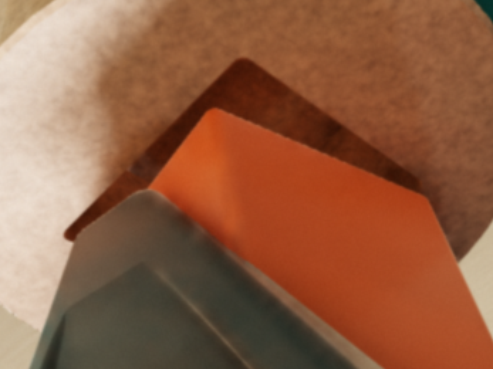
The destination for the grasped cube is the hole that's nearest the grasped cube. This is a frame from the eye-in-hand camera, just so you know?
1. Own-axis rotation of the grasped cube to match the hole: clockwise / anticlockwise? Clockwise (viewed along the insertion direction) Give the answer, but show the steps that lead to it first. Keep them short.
Across its leading end, its midline runs from x=134, y=199 to x=345, y=269
Matched to the hole, that would run from x=147, y=185 to x=332, y=279
So it's rolled about 9° anticlockwise
So: Clockwise

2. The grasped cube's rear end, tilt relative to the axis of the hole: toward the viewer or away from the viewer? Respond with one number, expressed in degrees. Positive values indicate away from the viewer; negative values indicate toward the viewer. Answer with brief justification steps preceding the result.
If it were straight, the grasped cube would be seen about 49° from end-on
It's seen about 51° from end-on
Its rear end leans 51 - 49 = 2° away from the viewer, so its leading end points toward the viewer
So: 2

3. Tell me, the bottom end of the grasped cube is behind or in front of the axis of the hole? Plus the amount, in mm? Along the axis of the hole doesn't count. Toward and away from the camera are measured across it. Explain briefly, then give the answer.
Leading end at x=248, y=237, hole at x=246, y=209
Gap along the axis ≈ 2.5 mm
Pushed straight in, it lands at x=245, y=221
Its miss has a component of 11.4 px away from the viewer
Scale that way ≈ 5.86 px/mm
Offset = 11.4 / 5.86 = 1.9 mm
So: Behind, 1.9 mm

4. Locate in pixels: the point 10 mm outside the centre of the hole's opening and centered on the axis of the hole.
x=261, y=278

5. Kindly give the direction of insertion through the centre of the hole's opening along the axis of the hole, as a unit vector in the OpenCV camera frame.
[-0.14, -0.64, 0.75]

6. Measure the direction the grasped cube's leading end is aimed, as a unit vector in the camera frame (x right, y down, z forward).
[-0.12, -0.67, 0.73]
